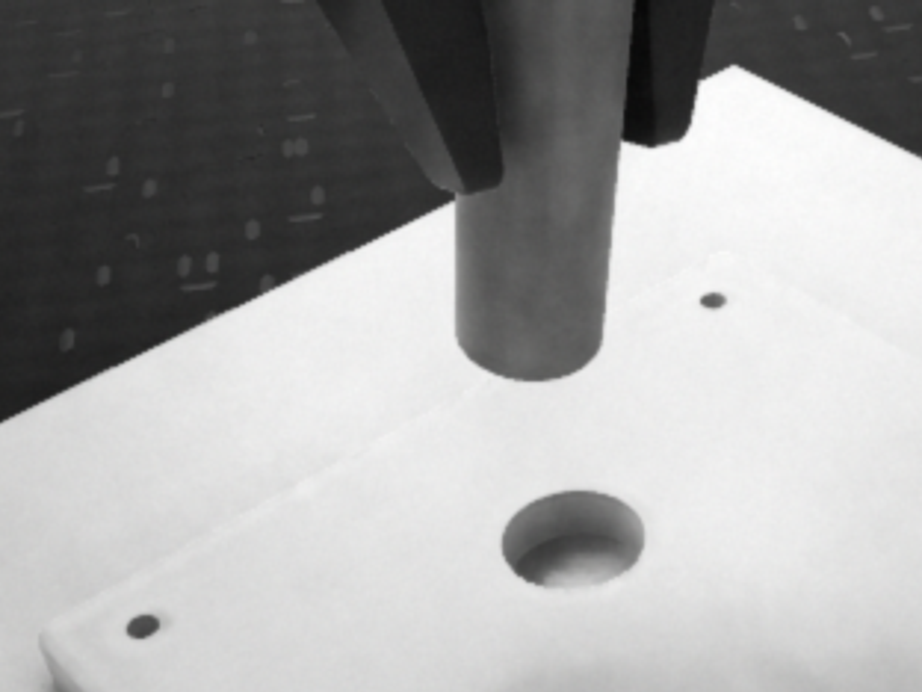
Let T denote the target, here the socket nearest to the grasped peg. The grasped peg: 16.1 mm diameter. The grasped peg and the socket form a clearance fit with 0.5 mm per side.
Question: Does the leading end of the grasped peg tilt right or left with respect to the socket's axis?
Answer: Left
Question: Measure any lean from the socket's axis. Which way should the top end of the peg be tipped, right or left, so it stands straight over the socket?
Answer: It should be tipped left.
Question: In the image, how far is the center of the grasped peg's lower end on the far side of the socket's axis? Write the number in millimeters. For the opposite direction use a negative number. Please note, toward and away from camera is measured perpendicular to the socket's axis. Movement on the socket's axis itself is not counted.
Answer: 1.2
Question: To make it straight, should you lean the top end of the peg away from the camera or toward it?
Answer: away
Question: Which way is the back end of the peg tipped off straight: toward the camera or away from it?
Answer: The back end is tipped toward the camera.
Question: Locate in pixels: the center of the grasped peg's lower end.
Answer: (529, 333)
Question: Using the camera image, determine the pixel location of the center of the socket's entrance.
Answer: (573, 538)
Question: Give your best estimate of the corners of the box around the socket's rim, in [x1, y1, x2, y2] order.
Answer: [502, 490, 644, 588]
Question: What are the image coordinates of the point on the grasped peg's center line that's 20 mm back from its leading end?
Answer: (536, 185)
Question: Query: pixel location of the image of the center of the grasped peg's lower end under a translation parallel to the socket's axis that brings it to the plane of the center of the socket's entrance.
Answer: (553, 533)
